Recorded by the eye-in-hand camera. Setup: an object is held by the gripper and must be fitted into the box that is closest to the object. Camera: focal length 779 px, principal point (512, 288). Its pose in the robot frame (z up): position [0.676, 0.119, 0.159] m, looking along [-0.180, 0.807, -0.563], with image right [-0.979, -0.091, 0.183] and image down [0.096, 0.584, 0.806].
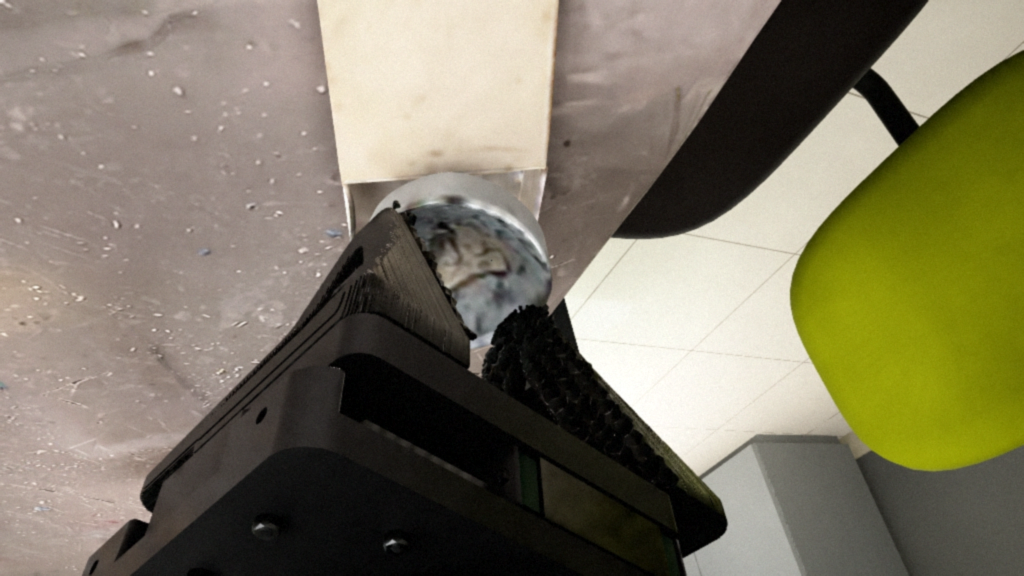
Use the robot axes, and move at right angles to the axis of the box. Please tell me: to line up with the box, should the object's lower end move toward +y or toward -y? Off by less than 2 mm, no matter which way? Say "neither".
+y
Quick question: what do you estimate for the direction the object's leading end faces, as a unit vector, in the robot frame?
[-0.23, 0.15, -0.96]
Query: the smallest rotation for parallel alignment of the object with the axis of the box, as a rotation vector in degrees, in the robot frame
[-9, -13, 0]
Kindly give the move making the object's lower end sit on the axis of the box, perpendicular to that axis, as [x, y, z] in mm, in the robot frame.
[2.6, 8.9, 0.0]
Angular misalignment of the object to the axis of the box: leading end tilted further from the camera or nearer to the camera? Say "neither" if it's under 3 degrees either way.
further
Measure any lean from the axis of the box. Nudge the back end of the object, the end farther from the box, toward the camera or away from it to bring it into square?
Away from it
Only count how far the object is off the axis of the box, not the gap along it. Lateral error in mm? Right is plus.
3.8 mm
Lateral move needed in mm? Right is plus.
-3.8 mm
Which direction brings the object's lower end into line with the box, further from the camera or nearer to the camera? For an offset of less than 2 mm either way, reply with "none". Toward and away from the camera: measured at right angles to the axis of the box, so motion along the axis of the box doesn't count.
further
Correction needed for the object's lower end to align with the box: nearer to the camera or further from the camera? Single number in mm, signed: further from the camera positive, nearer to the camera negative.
8.5
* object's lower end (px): (460, 246)
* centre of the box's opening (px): (444, 239)
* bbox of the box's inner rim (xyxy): [347, 169, 542, 300]
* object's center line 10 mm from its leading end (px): (457, 272)
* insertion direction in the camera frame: [-0.18, -0.81, 0.56]
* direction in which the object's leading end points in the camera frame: [0.04, -0.71, 0.71]
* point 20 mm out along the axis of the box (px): (454, 297)
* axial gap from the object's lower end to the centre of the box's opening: 10.2 mm
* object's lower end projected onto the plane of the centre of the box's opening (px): (454, 218)
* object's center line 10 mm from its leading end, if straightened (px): (466, 276)
